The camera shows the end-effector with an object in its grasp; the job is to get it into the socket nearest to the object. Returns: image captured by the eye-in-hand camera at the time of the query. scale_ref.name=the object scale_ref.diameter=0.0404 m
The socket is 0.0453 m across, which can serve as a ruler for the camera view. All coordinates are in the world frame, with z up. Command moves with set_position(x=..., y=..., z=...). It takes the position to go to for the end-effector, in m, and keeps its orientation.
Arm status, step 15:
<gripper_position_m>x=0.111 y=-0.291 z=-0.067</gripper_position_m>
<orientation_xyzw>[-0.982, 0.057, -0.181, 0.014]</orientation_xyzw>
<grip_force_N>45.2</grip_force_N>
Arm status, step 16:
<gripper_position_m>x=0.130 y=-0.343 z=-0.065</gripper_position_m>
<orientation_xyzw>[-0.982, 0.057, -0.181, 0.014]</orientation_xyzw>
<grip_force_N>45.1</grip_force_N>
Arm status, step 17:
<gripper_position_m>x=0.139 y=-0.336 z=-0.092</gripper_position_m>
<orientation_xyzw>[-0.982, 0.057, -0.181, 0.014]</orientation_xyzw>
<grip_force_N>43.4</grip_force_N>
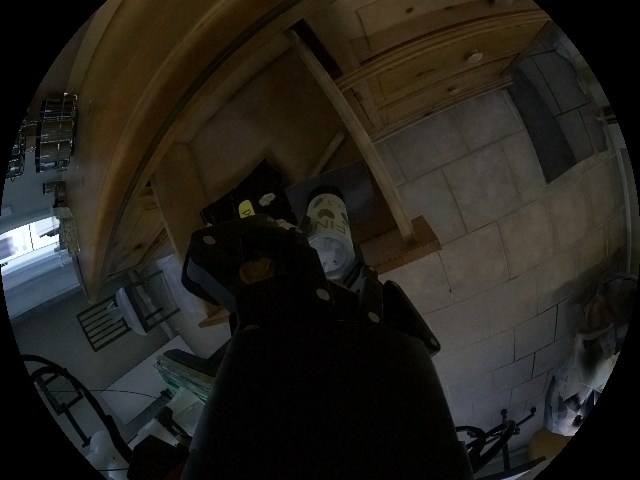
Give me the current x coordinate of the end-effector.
0.139 m

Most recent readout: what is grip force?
43.4 N

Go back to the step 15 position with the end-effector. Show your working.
Now at x=0.139 y=-0.336 z=-0.092
Move by x=-0.028 y=0.045 z=0.025
x: 0.139 - 0.028 = 0.111
y: -0.336 + 0.045 = -0.291
z: -0.092 + 0.025 = -0.067
=> set_position(x=0.111, y=-0.291, z=-0.067)

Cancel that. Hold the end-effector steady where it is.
set_position(x=0.139, y=-0.336, z=-0.092)
